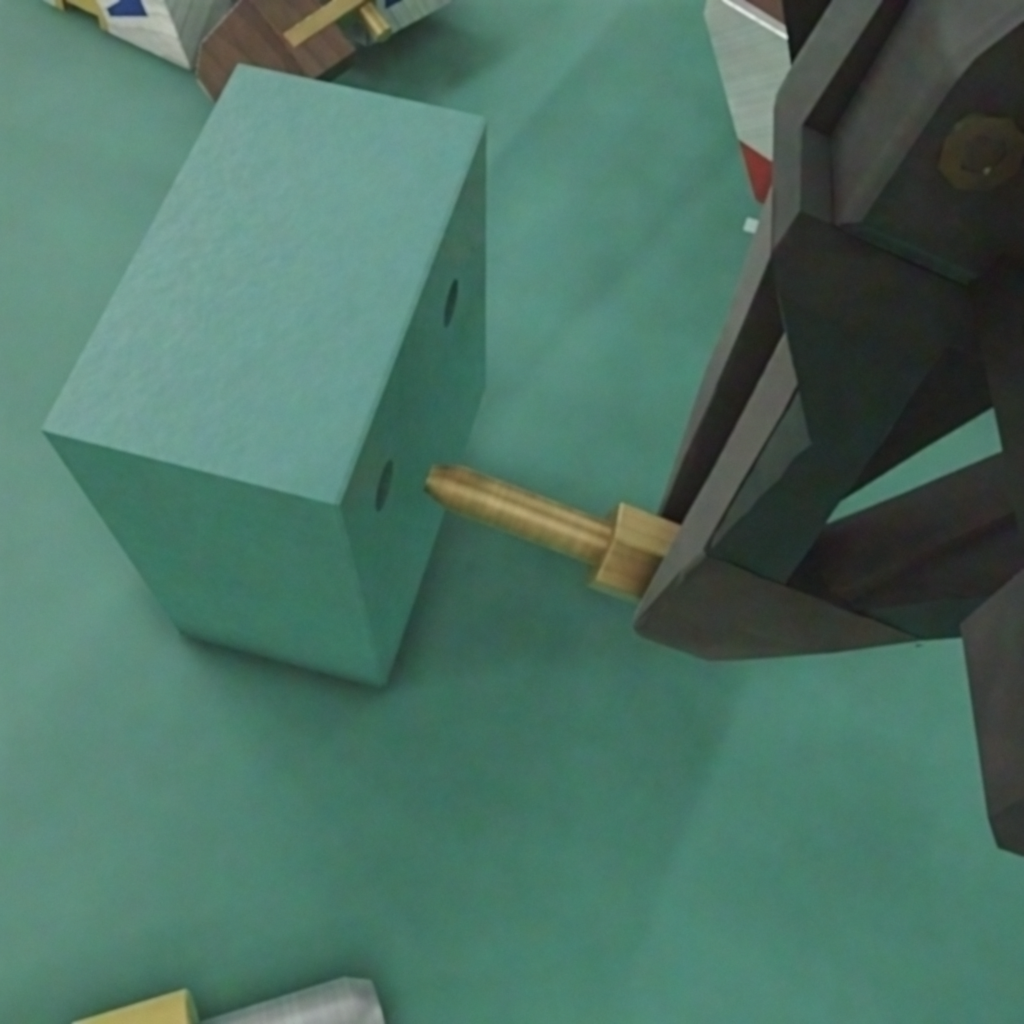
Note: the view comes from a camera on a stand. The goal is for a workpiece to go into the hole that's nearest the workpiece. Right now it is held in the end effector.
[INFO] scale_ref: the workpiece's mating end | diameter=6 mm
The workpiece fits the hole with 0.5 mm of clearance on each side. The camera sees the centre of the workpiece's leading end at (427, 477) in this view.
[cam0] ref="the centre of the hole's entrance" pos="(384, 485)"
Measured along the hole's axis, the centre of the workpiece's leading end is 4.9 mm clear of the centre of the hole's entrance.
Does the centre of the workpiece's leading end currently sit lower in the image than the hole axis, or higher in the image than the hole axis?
higher
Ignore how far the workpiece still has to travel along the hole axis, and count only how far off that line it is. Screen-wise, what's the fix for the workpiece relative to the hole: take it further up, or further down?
Take it further down on the screen.
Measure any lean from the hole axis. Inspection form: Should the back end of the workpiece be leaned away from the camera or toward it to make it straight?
The back end should be leaned 12° toward the camera.
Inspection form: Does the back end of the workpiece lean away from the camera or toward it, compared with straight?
The back end leans 12° away from the camera.
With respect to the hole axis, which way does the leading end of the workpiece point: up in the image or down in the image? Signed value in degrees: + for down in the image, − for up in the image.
-7
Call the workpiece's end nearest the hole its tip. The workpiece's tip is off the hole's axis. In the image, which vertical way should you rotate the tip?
Down
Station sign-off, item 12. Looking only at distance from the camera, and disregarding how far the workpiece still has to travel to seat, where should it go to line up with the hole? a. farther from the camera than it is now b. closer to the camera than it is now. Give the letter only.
b
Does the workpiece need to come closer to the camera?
Yes.
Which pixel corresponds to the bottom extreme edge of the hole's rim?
(377, 512)
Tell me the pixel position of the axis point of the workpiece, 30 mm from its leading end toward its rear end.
(640, 558)
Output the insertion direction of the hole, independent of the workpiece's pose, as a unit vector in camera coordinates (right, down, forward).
[-0.97, -0.24, 0.10]
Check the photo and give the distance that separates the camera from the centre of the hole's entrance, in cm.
14.4 cm
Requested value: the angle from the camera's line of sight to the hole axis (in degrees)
78°
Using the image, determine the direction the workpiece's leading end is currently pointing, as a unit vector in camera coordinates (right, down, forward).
[-0.93, -0.35, -0.12]
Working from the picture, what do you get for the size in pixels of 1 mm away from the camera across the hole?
1.7
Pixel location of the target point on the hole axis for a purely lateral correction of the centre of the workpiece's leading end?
(420, 494)
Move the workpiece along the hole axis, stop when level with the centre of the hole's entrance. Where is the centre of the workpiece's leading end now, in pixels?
(391, 468)
